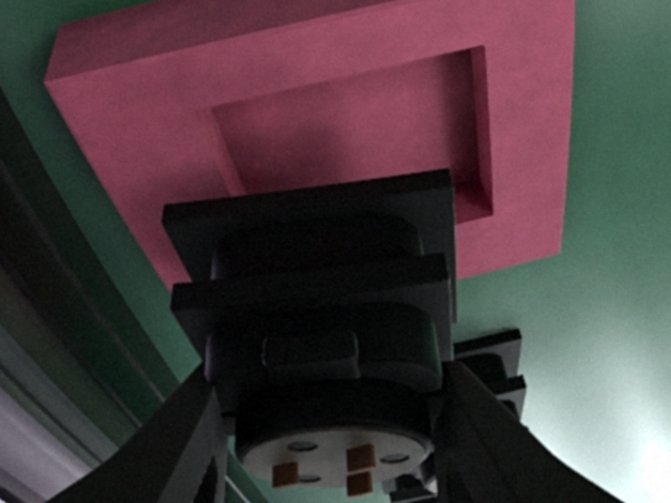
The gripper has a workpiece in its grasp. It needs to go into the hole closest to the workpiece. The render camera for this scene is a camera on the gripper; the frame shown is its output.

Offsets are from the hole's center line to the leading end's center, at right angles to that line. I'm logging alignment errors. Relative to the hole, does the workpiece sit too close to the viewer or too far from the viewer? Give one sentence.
It sits too far from the viewer.

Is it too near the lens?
No

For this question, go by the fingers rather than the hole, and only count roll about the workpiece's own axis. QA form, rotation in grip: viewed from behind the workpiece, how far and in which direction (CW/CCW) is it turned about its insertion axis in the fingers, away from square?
9.4° CCW

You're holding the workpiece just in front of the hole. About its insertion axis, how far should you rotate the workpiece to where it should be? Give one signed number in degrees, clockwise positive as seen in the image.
-2.2°

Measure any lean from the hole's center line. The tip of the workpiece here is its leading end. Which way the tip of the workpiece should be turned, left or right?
It should be turned to the left.

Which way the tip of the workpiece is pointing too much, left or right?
It points too much to the right.

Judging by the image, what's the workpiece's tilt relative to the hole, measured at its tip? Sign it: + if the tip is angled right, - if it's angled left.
4.4°

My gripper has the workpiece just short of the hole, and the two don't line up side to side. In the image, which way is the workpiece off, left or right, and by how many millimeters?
Left, 9 mm

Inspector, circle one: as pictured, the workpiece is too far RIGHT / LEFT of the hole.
Left
